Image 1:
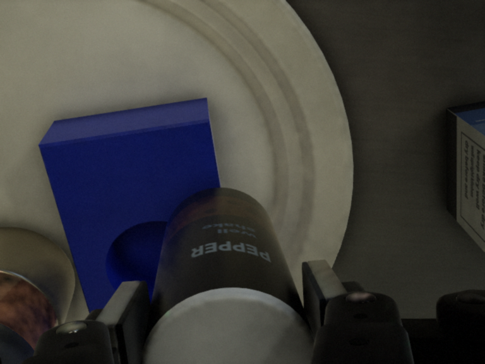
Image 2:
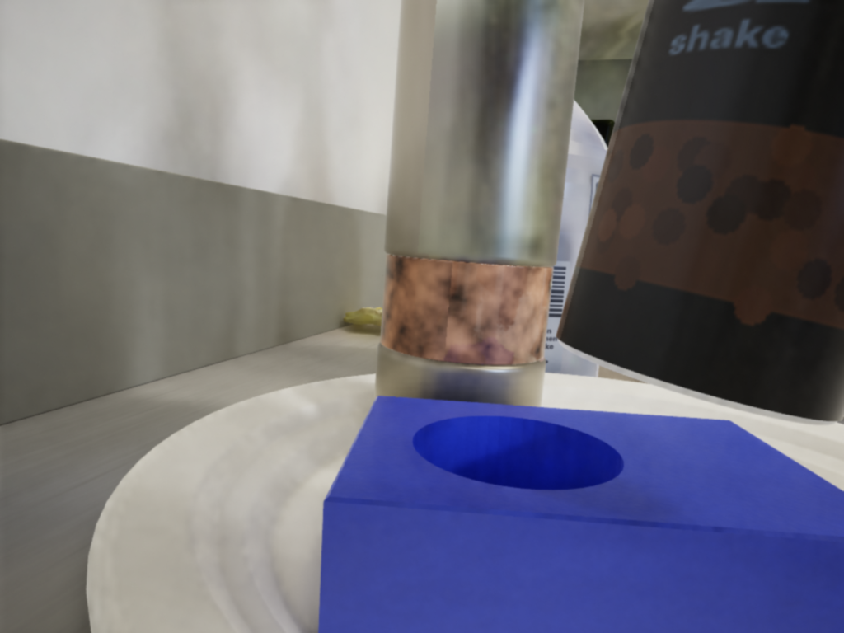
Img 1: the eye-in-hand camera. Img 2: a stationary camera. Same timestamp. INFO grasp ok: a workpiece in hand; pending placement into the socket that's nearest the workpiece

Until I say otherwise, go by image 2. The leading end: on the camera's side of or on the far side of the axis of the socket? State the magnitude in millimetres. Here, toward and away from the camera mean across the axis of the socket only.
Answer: 21.6 mm to the camera's side
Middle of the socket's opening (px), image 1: [158, 266]
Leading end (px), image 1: [219, 239]
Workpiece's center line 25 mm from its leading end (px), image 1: [221, 266]
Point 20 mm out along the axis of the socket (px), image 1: [155, 295]
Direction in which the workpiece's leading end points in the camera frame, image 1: [-0.07, -0.25, 0.97]
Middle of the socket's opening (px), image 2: [515, 446]
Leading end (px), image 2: [684, 376]
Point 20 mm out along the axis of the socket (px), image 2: [523, 350]
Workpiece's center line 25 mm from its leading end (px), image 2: [734, 214]
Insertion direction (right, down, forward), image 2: [-0.06, 0.99, 0.12]
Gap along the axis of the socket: 22.3 mm
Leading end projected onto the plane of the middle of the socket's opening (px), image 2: [668, 516]
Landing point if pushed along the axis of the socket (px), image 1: [216, 211]
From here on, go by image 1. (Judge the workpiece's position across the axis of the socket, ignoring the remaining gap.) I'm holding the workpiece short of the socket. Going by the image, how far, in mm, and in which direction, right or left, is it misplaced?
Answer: 23.6 mm, right
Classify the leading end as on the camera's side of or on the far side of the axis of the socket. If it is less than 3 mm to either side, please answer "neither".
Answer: Camera's side
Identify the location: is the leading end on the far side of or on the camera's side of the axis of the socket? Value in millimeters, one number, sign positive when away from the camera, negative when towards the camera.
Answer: -25.2
